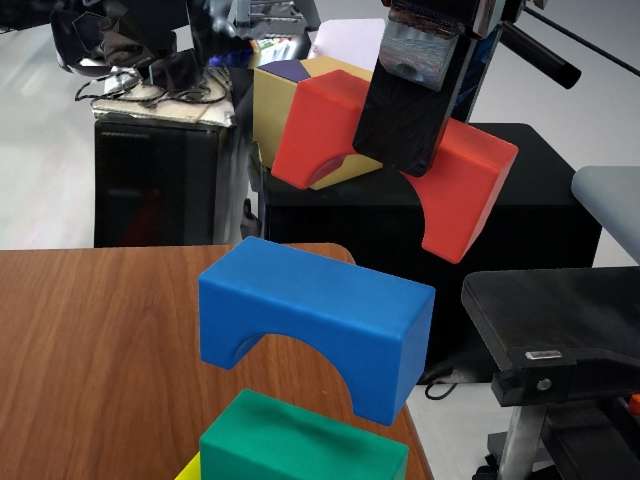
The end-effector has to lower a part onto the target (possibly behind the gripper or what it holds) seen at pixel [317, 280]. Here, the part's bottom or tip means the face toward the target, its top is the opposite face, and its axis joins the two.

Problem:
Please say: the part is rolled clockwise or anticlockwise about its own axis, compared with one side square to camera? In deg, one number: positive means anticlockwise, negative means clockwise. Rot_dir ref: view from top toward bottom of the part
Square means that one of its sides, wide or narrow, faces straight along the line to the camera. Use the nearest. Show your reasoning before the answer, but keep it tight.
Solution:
Across its bottom, its midline runs from (290, 163) to (469, 249)
Square to the camera, that would run from (283, 169) to (472, 241)
So it's rolled about 12° clockwise
Final answer: -12
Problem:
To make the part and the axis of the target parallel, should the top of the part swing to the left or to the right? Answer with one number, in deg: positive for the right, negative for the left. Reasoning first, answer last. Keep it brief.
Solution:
Bottom at (377, 204)
10 mm back along its center line: (388, 175)
If it were straight, that would be at (380, 173)
The difference has a component of 8.5 px to the right
At about 3.44 px/mm, that's 8.5 / 3.44 = 2.5 mm
Its top leans asin(2.5 / 10) = 14° that way, so its bottom points to the left
Final answer: -14
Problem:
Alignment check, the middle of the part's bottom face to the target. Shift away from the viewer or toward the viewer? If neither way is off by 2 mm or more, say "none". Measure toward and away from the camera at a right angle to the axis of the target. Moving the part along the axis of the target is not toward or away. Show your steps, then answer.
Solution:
Bottom at (377, 204), target at (317, 280)
Gap along the axis ≈ 12.3 mm
Pushed straight on, it lands at (373, 241)
Its miss has a component of 43.2 px away from the viewer
Scale that way ≈ 1.68 px/mm
Offset = 43.2 / 1.68 = 25.7 mm
Final answer: toward
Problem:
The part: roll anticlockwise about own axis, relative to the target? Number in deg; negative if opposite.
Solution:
1
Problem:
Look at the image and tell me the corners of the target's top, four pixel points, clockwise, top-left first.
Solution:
(194, 275), (248, 233), (438, 285), (402, 338)
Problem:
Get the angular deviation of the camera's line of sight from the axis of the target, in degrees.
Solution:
59
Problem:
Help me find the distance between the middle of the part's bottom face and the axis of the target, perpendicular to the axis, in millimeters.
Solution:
30.0
